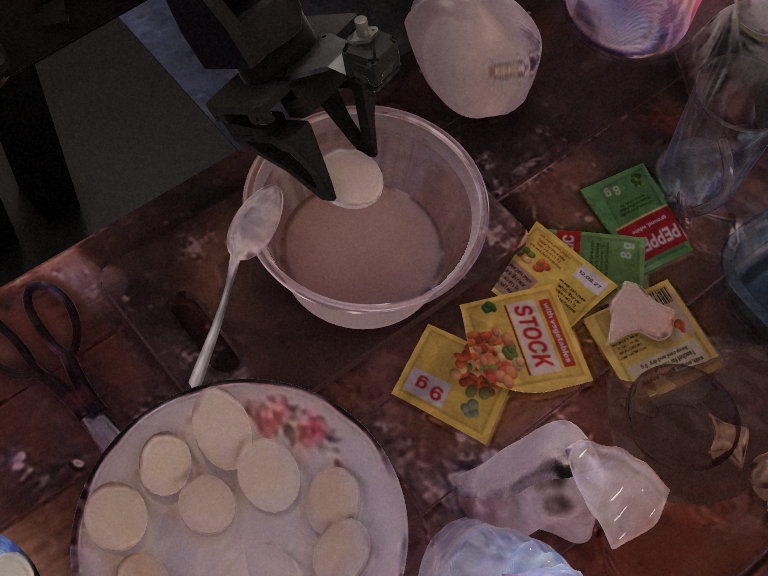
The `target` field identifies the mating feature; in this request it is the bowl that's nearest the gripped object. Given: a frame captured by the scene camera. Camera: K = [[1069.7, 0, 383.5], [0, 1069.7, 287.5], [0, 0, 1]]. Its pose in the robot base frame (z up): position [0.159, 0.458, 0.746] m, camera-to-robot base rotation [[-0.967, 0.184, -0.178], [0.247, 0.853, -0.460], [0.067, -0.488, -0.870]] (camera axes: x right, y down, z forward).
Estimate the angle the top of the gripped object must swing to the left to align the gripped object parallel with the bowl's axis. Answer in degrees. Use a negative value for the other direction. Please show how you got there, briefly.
Bottom at [348, 179]
10 mm back along its center line: [349, 172]
If it were straight, that would be at [349, 171]
The difference has a component of 0.1 px to the right
At about 1.41 px/mm, that's 0.1 / 1.41 = 0.1 mm
Its top leans asin(0.1 / 10) = 1° that way, so its bottom points to the left
So: +1
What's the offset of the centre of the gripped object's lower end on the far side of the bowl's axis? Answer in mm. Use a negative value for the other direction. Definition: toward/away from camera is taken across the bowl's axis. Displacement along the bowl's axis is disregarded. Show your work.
Bottom at [348, 179], bowl at [366, 202]
Gap along the axis ≈ 14.3 mm
Pushed straight in, it lands at [347, 191]
Its miss has a component of 9.3 px further from the camera
Scale that way ≈ 1.14 px/mm
Offset = 9.3 / 1.14 = 8.2 mm
So: +8.2
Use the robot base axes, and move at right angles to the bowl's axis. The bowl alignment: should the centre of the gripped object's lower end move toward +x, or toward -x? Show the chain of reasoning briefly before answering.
Move to the right ≈ 14.5 mm, along [-0.95, 0.30, 0.00]
Move further from the camera ≈ -8.2 mm, along [-0.30, -0.95, 0.00]
x: 14.5 × -0.95 + -8.2 × -0.3 = -11.3 mm
So: -x
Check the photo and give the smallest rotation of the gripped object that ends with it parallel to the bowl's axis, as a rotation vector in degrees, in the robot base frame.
[1, 0, 0]
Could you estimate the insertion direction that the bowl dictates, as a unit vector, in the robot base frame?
[0.00, 0.00, -1.00]
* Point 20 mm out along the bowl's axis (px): [368, 186]
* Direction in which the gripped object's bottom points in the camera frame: [-0.07, 0.47, 0.88]
